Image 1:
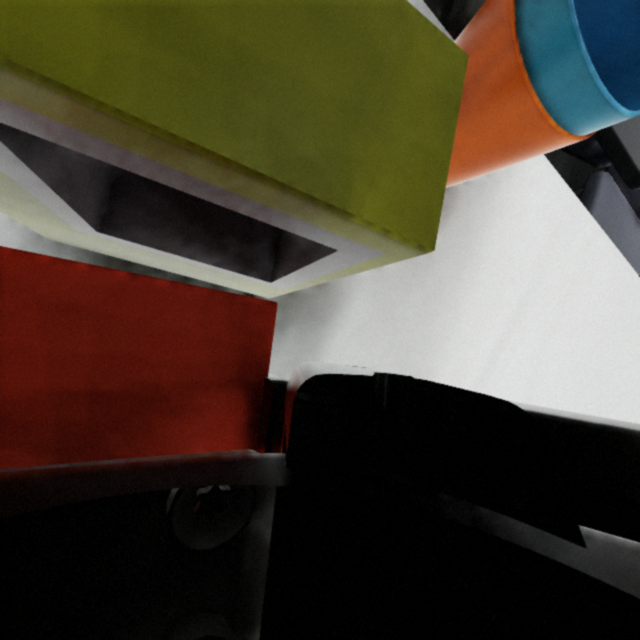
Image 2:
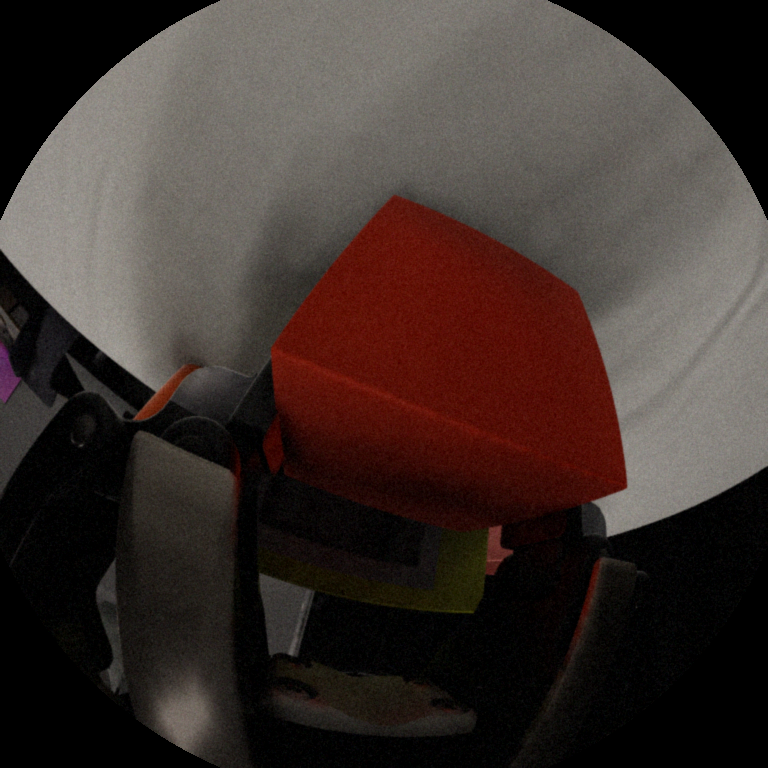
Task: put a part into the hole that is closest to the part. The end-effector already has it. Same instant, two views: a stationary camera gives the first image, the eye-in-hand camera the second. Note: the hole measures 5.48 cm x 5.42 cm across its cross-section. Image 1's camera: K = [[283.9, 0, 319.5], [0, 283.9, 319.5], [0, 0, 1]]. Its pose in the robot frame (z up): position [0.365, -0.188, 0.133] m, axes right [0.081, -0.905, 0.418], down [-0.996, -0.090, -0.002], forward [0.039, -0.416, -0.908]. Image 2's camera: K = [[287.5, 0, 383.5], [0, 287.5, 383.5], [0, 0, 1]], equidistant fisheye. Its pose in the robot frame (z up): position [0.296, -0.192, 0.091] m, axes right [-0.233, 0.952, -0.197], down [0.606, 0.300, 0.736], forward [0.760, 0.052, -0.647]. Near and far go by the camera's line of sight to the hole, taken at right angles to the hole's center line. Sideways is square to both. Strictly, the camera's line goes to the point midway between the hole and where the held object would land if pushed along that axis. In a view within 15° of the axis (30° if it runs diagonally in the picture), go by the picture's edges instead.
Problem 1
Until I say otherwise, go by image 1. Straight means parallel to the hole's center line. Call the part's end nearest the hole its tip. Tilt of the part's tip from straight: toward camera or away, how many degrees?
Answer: Away, 6°
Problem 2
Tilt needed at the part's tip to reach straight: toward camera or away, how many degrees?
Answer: Toward, 6°
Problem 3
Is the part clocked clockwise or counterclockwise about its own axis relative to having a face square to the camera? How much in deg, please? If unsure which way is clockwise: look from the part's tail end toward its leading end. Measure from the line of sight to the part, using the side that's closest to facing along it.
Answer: counterclockwise, 4°
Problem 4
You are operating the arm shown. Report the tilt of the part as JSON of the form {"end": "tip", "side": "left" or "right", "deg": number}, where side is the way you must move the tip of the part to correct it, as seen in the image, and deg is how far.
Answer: {"end": "tip", "side": "right", "deg": 3}
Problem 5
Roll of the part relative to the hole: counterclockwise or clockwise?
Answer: clockwise
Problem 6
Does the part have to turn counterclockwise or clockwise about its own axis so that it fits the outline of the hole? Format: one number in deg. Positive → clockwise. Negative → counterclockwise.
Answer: -2
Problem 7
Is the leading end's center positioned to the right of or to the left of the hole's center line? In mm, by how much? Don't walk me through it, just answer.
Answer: left, 5.7 mm
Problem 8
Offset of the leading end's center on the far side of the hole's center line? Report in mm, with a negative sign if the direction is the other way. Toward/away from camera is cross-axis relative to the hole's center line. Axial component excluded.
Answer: 12.3
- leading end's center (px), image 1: (153, 297)
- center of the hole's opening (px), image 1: (194, 239)
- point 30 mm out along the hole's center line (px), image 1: (163, 356)
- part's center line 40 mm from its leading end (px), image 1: (123, 449)
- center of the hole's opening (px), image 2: (356, 470)
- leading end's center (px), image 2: (400, 427)
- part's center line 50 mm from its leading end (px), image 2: (492, 315)
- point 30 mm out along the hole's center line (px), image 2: (392, 432)
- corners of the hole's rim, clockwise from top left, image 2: (307, 378), (436, 430), (418, 568), (247, 517)
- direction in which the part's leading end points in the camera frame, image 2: [-0.28, 0.51, 0.81]
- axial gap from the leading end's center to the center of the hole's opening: 16.0 mm
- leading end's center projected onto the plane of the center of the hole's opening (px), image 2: (382, 447)
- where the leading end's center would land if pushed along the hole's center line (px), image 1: (168, 242)
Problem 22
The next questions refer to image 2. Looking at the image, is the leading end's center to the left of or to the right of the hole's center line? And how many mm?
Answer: right, 9.0 mm
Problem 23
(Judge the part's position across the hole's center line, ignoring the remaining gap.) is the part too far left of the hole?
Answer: no
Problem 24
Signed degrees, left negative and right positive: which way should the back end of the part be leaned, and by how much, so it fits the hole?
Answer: +5°
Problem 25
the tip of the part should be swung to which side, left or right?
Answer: left
